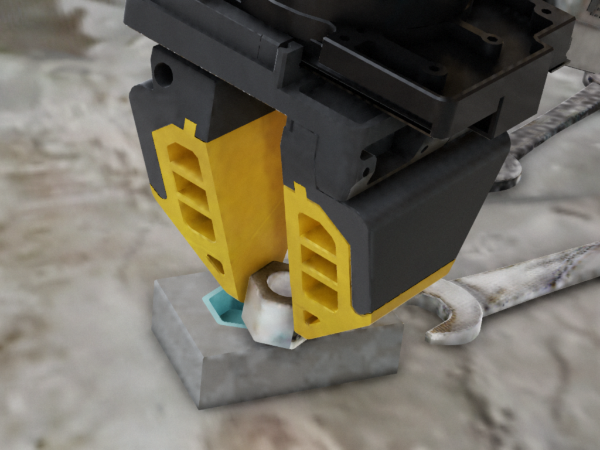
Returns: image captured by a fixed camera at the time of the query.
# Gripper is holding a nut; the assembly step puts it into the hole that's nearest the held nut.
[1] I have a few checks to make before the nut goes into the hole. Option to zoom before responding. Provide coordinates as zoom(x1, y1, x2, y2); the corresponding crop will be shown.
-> zoom(150, 200, 390, 440)
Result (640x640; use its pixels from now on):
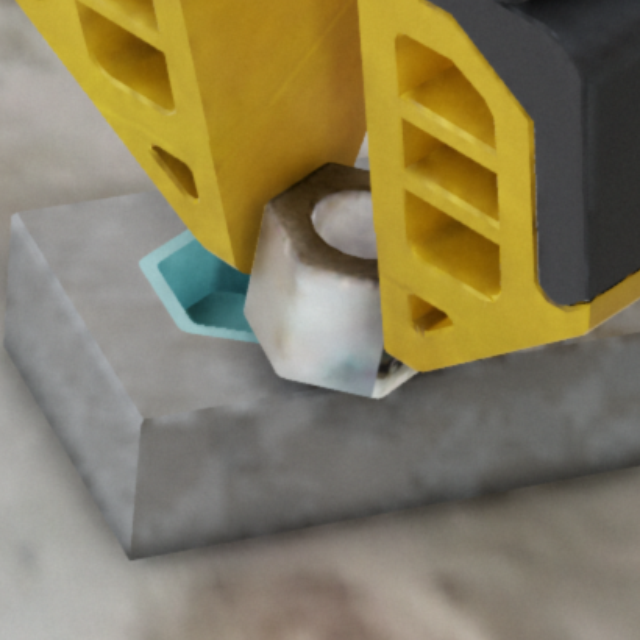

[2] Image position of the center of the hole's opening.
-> (259, 279)

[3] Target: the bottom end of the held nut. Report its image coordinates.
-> (341, 333)

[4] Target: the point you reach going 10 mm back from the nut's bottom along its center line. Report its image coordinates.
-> (358, 254)

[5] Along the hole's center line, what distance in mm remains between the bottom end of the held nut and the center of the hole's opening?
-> 2.9 mm

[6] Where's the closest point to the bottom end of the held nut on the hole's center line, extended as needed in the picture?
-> (261, 256)

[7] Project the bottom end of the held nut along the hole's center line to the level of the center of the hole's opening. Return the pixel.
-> (339, 356)

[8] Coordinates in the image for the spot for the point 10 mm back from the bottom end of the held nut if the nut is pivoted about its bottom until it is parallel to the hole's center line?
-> (350, 249)

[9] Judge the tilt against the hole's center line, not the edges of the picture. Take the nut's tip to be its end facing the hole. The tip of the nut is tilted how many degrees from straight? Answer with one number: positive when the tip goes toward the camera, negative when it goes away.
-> -4°

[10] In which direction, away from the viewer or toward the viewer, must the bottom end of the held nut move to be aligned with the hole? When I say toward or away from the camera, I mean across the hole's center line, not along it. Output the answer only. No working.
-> Away

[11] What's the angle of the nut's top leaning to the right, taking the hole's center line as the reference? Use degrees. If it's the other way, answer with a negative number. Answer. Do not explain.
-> 5

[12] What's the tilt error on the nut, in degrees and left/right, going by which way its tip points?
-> 5° left

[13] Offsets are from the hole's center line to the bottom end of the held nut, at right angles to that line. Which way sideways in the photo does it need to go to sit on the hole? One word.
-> left

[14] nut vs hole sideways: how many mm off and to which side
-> 8.6 mm, right
